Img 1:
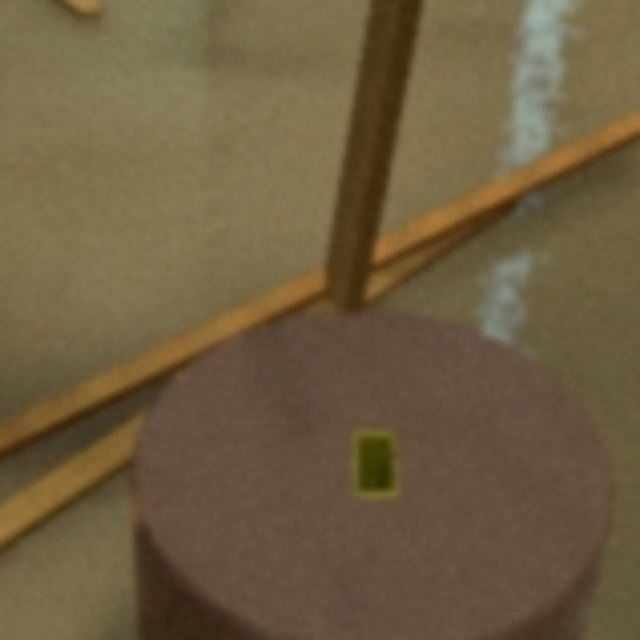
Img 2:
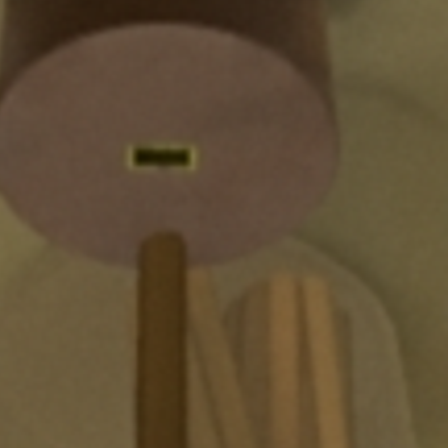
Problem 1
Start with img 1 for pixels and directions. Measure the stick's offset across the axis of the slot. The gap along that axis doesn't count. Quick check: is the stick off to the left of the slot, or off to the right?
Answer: It's off to the left.
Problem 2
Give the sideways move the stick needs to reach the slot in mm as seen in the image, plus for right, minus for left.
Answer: +3.7 mm
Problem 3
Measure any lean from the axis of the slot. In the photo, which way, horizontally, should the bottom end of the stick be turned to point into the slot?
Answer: Right
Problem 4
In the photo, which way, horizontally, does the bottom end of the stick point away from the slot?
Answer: Left
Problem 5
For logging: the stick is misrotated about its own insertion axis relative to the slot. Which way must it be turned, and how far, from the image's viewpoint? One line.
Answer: clockwise 21 degrees
